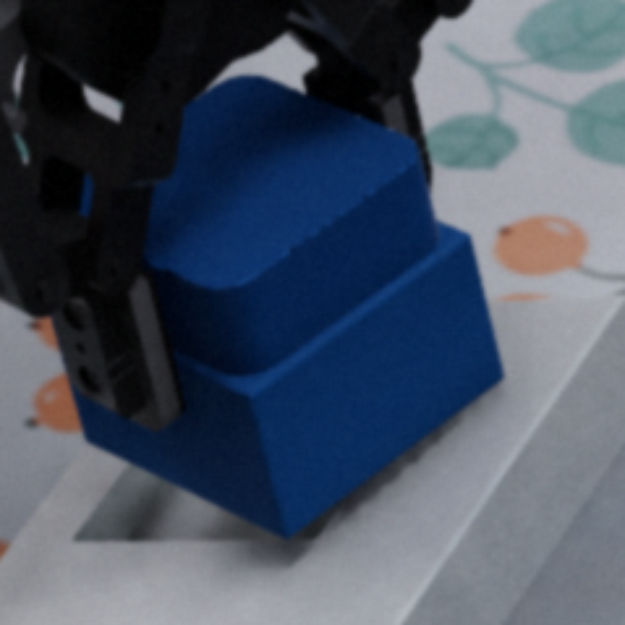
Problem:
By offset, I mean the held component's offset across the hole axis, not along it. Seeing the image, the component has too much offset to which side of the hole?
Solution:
The right

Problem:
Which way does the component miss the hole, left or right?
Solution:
right

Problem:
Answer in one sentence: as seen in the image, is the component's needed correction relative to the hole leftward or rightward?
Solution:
Its needed correction is leftward.

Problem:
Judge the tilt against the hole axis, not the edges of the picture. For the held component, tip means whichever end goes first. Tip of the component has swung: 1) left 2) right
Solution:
1

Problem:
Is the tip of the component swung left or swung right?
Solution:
It's swung left.

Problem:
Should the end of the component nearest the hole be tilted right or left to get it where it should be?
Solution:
right

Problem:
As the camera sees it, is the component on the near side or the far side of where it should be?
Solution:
the near side

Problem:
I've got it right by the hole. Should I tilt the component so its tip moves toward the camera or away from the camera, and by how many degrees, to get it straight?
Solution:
Tip toward the camera, 6.2°

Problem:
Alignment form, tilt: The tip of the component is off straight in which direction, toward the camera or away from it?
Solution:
The tip is off straight by 6.2° away from the camera.

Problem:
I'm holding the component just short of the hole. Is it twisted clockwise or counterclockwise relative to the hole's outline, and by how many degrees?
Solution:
Clockwise, 18.0 degrees.

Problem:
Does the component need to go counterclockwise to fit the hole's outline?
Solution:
Yes
